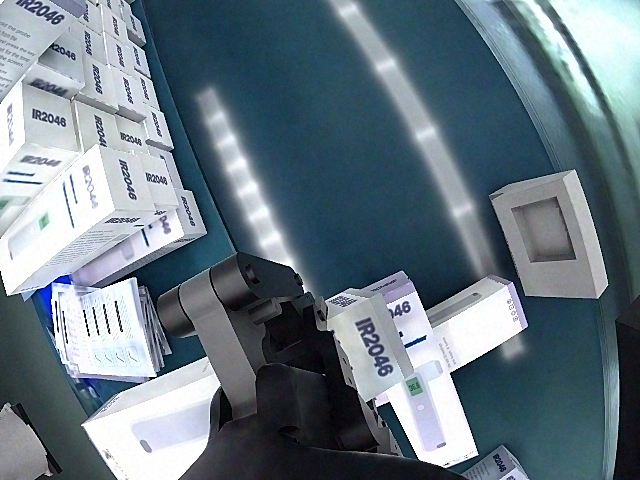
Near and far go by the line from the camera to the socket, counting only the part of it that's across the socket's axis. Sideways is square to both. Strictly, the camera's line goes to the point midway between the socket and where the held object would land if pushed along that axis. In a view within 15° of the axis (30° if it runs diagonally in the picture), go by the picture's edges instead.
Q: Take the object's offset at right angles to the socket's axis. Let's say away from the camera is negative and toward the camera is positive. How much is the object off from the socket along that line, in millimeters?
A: -2.9 mm

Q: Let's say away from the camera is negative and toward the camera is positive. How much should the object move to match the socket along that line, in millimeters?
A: +2.9 mm

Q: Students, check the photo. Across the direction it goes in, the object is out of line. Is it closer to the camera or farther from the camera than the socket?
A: Farther

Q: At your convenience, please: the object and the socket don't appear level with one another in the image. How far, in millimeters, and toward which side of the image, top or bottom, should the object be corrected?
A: Toward the bottom, 8.6 mm

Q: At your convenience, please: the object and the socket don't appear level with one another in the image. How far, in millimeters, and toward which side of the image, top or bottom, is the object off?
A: Toward the top, 8.6 mm

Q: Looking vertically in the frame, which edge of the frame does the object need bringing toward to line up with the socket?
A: The bottom edge
